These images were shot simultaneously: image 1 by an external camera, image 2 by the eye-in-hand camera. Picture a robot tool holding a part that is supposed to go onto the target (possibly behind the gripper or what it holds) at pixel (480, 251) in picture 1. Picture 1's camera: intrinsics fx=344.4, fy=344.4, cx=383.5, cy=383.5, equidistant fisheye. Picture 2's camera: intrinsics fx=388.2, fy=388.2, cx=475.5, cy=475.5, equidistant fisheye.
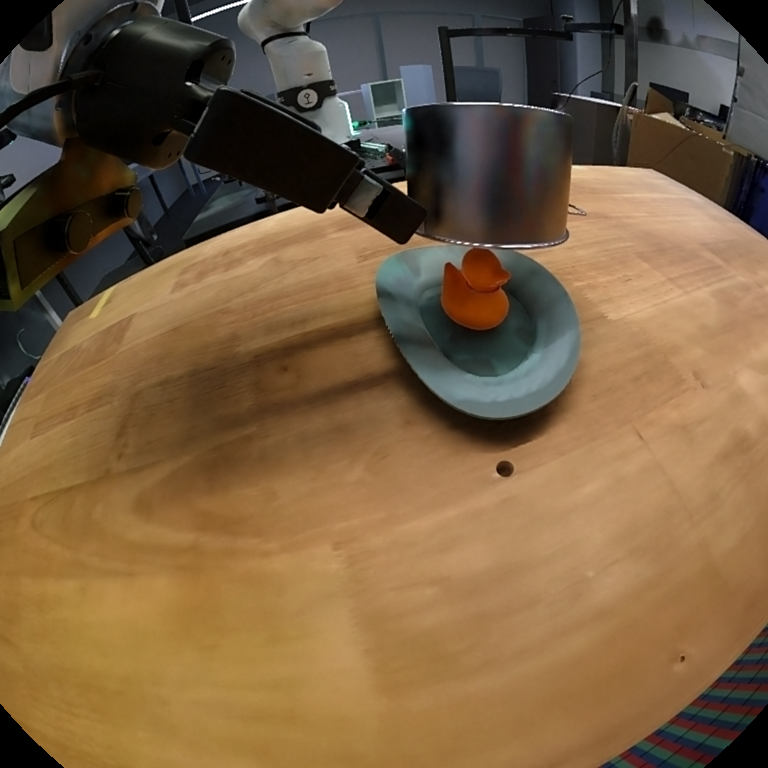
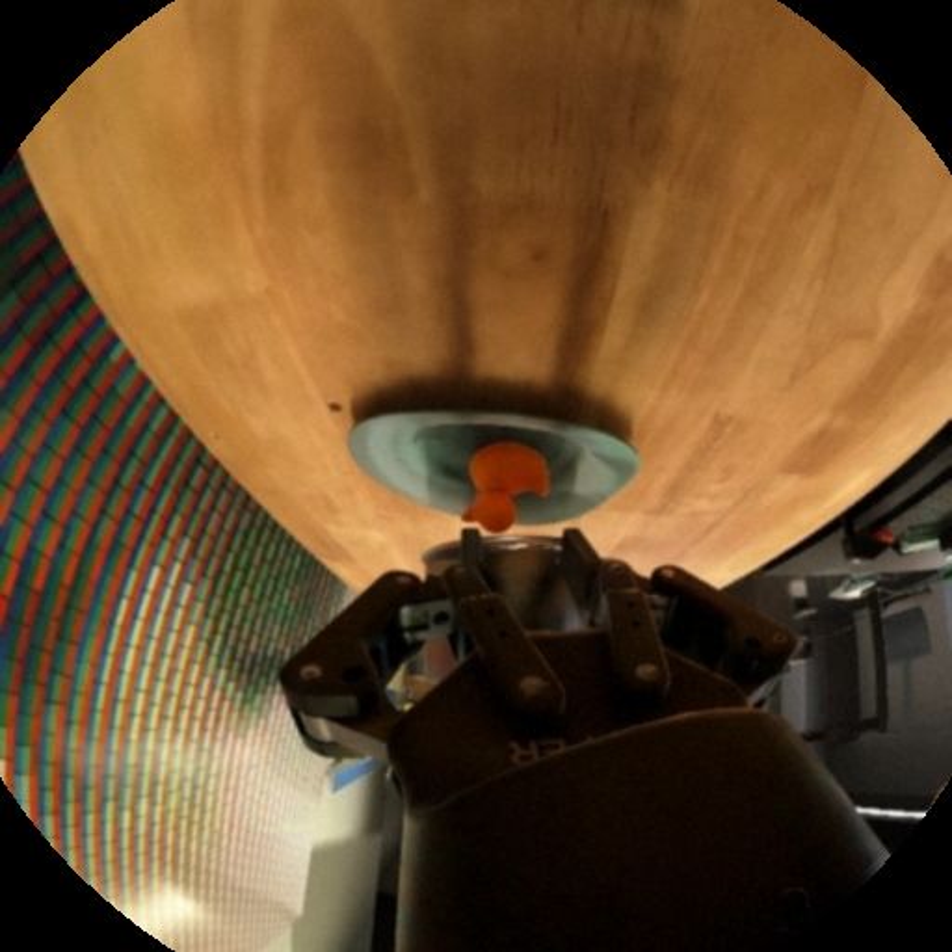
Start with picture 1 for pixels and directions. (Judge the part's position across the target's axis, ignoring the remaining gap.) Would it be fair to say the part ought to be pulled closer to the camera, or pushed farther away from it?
pulled
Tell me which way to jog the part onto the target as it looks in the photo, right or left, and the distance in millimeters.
Left, 4.0 millimeters
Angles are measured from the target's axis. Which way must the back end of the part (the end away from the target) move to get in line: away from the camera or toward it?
Toward it
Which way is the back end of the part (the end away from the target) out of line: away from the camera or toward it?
Away from the camera
